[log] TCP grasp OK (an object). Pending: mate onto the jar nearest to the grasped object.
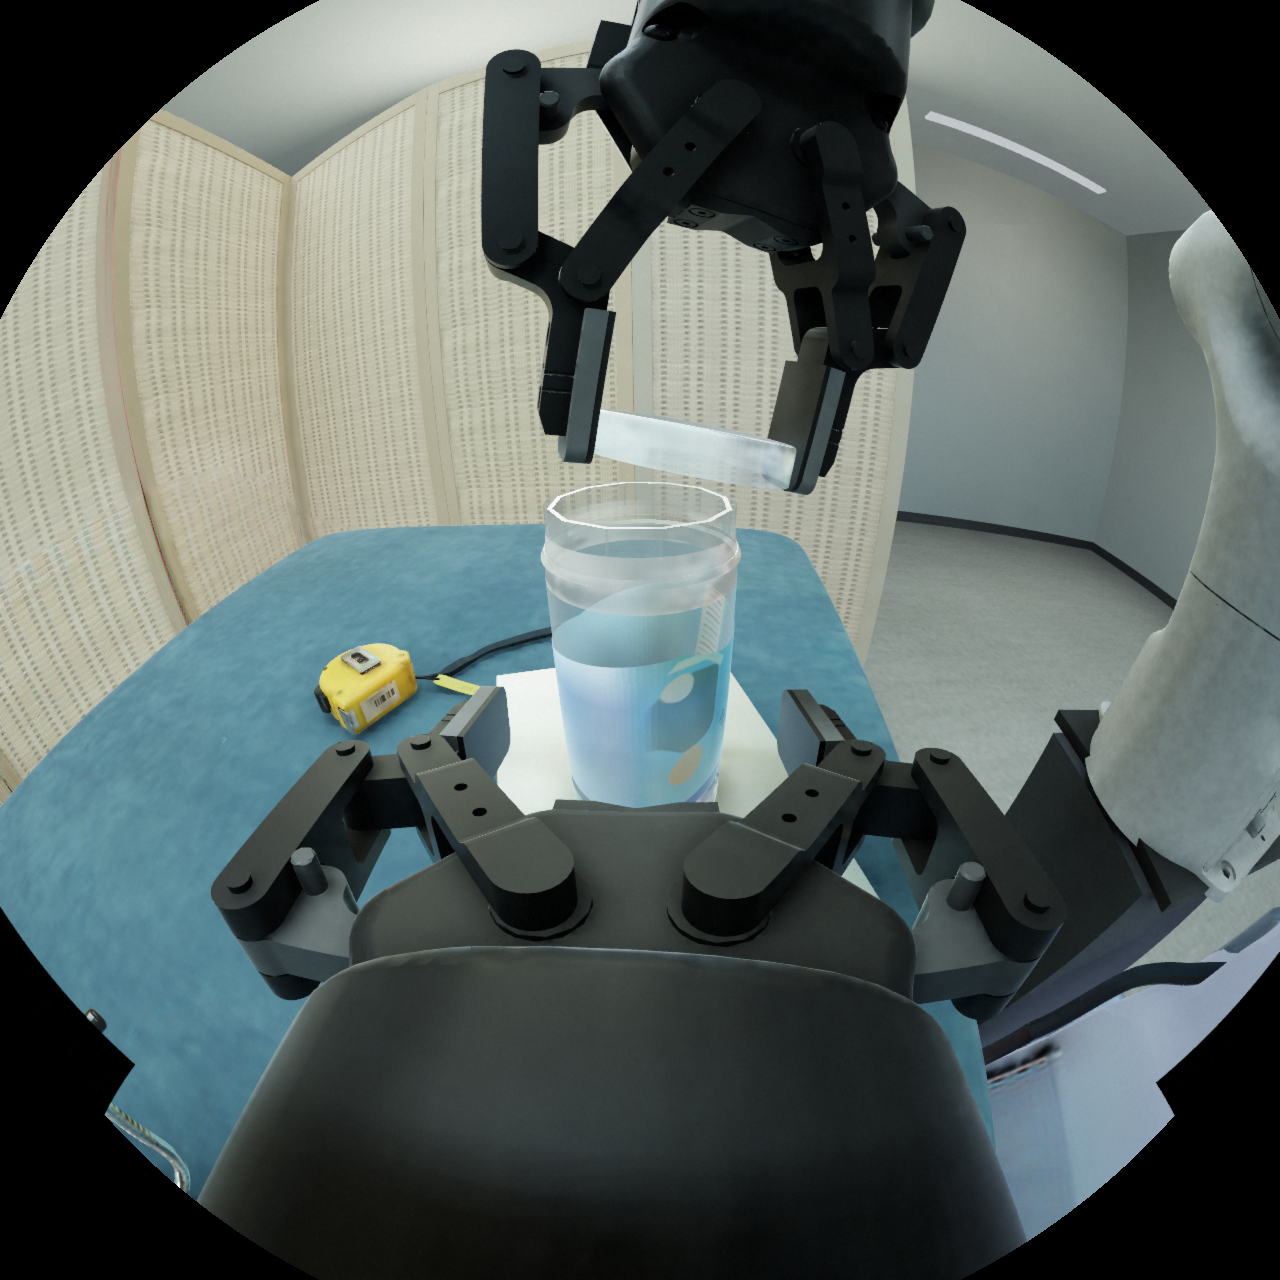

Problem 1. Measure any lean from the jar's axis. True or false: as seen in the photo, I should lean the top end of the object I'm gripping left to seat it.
True

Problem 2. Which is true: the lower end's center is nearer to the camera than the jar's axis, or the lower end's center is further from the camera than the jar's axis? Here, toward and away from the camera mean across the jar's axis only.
Further

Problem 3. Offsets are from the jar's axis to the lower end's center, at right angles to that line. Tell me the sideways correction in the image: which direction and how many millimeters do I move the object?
Left, 13.2 mm

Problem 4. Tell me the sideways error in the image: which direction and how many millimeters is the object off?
Right, 13.2 mm

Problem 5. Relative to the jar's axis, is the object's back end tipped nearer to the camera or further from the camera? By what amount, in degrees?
Further, 4 deg

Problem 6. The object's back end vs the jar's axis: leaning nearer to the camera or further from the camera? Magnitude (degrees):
Further, 4 deg

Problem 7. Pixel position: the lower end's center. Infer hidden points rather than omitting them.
(688, 462)

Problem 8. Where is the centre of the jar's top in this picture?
(639, 500)

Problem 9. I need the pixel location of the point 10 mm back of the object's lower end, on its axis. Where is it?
(694, 427)

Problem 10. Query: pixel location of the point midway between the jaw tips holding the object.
(689, 458)

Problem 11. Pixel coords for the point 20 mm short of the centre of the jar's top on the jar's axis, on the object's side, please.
(637, 427)

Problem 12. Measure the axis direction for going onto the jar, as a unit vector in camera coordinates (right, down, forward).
[0.01, 0.86, 0.51]

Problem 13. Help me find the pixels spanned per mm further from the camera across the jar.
1.0

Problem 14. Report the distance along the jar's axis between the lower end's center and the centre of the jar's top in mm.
9.7 mm

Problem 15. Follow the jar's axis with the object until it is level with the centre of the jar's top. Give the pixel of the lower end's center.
(687, 497)

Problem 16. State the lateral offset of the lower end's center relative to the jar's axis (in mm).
14.0 mm
